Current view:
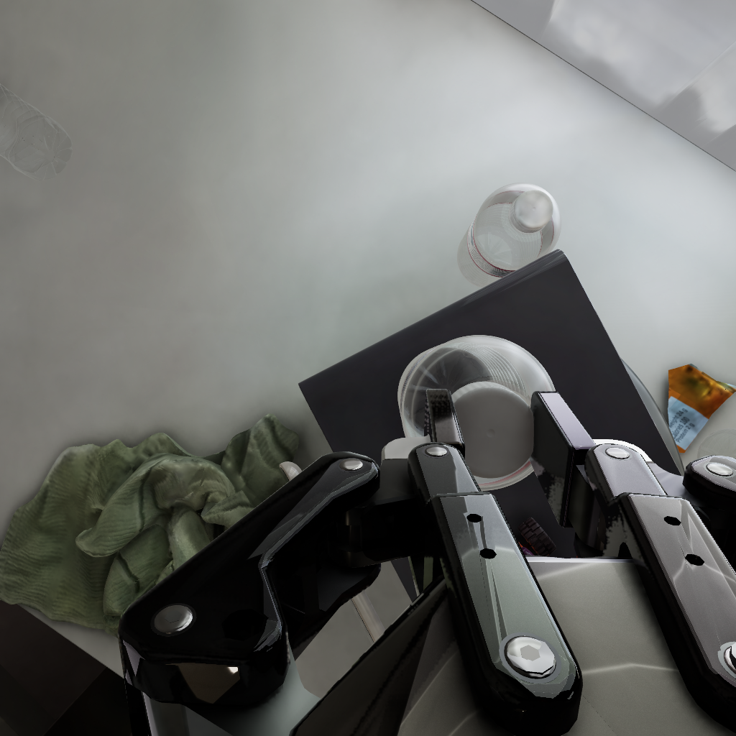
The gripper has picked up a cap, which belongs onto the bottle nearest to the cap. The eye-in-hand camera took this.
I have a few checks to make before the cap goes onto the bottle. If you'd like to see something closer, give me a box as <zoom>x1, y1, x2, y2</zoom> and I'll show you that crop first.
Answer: <zoom>380, 330, 570, 520</zoom>
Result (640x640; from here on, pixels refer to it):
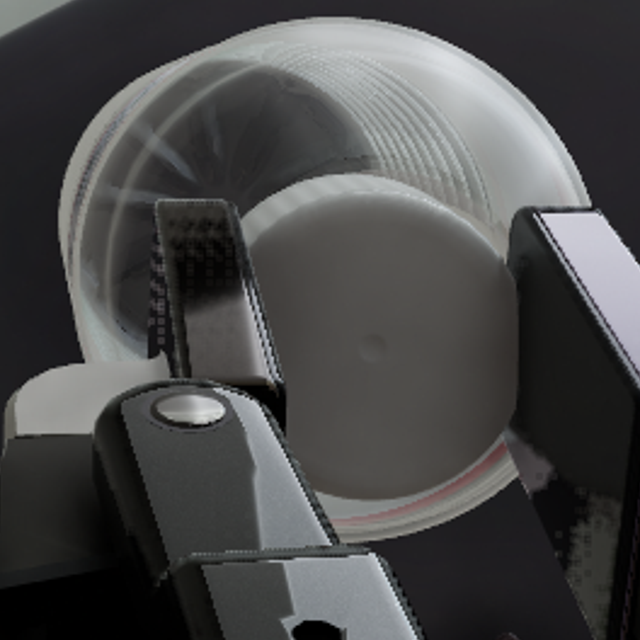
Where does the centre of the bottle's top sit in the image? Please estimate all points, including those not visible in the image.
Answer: (386,307)
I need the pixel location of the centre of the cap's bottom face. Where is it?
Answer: (348,324)
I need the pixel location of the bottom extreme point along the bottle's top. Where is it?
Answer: (385,444)
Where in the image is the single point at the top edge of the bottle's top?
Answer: (386,169)
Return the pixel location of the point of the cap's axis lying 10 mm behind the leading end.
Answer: (367,342)
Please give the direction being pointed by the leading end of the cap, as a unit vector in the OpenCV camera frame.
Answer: [0.05, -0.06, 1.00]
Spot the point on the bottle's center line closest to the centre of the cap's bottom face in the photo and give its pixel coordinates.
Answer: (437,338)
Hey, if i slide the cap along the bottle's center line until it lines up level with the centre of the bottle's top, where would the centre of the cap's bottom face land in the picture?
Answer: (308,294)
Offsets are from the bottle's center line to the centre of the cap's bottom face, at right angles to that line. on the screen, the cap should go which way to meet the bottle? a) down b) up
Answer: a
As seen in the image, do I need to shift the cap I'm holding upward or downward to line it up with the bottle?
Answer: downward
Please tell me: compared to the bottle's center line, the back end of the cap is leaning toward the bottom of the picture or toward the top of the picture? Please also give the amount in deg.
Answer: 2 deg down
